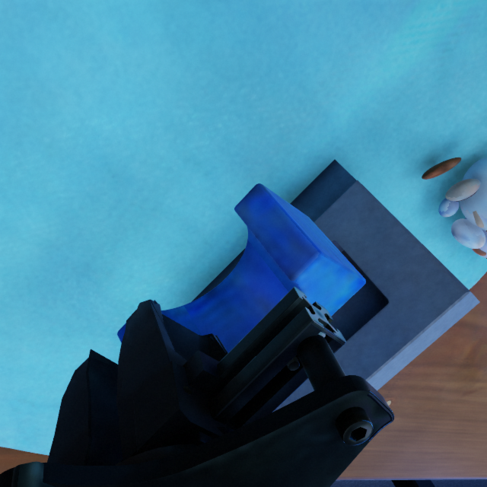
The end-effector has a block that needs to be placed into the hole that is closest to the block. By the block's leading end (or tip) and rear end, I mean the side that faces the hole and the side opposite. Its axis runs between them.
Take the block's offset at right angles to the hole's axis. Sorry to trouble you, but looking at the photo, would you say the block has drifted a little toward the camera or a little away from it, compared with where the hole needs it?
toward
